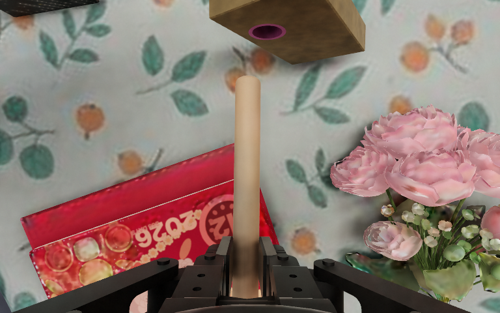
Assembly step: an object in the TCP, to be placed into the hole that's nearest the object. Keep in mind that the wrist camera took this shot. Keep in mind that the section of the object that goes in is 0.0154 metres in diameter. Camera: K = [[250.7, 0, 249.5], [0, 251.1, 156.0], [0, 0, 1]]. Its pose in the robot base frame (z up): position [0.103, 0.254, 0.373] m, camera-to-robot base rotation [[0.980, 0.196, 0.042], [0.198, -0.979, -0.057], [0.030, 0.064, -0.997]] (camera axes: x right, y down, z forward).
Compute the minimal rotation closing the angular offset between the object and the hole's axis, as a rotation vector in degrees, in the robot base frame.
[7, 1, 0]
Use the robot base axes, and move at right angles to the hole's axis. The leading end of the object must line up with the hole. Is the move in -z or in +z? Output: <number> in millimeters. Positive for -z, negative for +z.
+9.9
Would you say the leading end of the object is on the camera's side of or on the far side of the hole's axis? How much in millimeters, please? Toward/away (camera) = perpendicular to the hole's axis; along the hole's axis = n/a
10.6 mm to the camera's side
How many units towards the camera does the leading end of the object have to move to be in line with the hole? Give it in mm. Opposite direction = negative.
-10.6
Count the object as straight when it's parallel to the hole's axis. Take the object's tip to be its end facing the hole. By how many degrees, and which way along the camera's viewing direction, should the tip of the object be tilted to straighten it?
6.9° toward the camera
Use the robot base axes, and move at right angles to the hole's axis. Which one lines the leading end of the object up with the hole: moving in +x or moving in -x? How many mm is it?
12.0 mm +x
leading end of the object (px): (248, 77)
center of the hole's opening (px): (267, 32)
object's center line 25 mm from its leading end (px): (247, 117)
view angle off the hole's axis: 67.4°
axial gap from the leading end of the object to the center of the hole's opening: 30.7 mm
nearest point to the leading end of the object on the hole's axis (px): (266, 81)
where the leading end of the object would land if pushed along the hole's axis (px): (248, 24)
